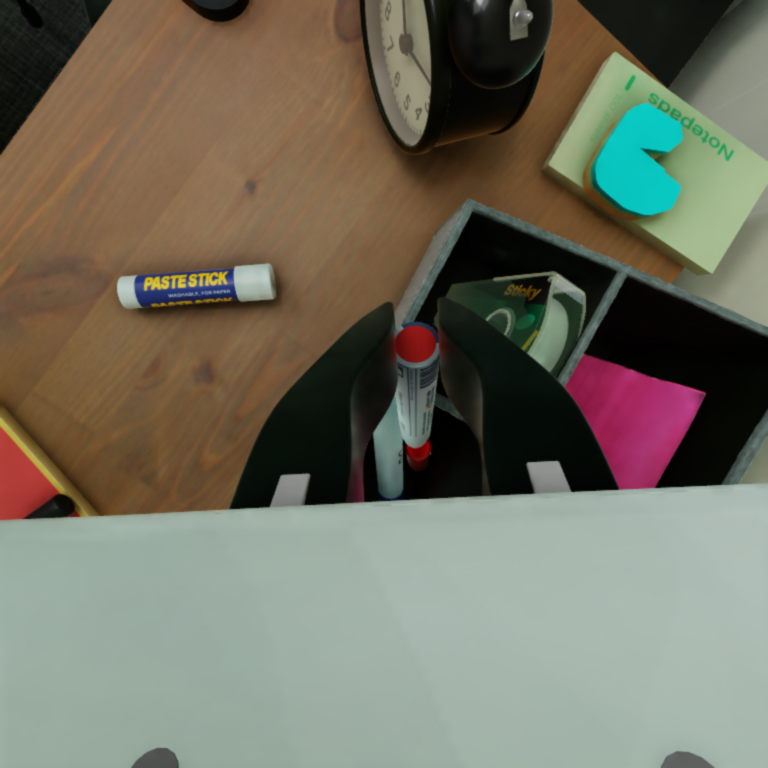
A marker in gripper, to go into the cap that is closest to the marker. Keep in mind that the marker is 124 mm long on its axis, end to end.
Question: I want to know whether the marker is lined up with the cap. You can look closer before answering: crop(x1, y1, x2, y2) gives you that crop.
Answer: crop(360, 390, 460, 490)
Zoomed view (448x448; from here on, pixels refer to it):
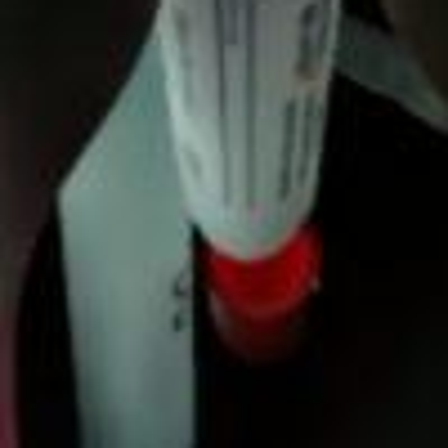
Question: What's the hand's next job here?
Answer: It's lined up and straight, so push it straight in.
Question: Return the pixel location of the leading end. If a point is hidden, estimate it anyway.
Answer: (248, 250)
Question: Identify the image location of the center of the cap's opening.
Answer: (260, 256)
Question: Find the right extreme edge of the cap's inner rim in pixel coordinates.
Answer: (309, 255)
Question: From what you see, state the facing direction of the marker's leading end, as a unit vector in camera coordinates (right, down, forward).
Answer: [0.06, 0.38, 0.92]
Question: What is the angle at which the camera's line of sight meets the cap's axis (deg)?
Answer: 15 degrees
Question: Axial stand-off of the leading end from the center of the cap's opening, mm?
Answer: Unclear from nearly end-on: probably 0 to 16 mm. A side view would settle it.
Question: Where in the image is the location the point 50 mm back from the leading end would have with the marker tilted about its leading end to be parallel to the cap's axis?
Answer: (244, 126)
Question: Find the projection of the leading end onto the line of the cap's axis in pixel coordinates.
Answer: (260, 253)
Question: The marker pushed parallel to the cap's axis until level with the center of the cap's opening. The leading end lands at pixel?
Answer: (248, 253)
